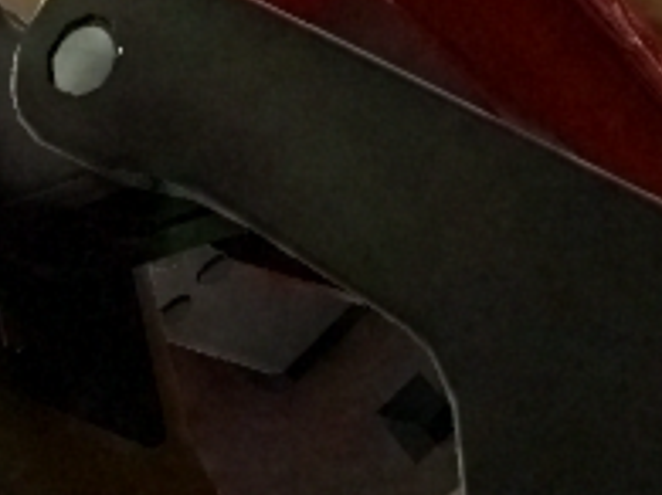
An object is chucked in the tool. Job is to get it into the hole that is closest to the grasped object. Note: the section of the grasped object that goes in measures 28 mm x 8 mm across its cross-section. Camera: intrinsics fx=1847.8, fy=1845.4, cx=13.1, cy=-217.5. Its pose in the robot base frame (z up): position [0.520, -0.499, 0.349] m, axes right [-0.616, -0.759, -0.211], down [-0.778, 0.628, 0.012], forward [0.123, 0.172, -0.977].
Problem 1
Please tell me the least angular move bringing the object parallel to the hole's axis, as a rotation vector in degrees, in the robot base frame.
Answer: [1, -2, -1]

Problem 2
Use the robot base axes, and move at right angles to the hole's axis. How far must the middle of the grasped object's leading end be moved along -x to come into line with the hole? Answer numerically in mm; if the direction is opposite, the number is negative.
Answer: -1.9

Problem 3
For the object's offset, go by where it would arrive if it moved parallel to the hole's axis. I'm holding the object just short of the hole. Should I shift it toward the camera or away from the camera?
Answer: I should shift it away from the camera.

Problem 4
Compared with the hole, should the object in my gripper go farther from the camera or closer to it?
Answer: It should go farther from the camera.

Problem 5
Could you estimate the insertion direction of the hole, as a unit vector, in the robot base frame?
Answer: [-0.48, 0.00, -0.88]

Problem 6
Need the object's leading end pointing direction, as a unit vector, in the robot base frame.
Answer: [-0.52, -0.02, -0.86]

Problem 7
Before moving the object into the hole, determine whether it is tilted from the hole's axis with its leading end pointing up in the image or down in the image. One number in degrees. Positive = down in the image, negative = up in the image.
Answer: 0

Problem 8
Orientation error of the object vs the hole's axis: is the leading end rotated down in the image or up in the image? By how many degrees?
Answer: 0°

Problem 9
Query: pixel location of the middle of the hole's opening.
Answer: (319,299)

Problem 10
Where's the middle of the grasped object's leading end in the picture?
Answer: (326,300)

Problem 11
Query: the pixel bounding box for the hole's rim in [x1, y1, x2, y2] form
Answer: [228, 205, 413, 394]

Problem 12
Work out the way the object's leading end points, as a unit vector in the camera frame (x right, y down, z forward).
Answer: [0.51, 0.38, 0.77]

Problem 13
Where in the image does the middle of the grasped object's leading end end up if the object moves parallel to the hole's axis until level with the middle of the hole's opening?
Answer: (336,304)
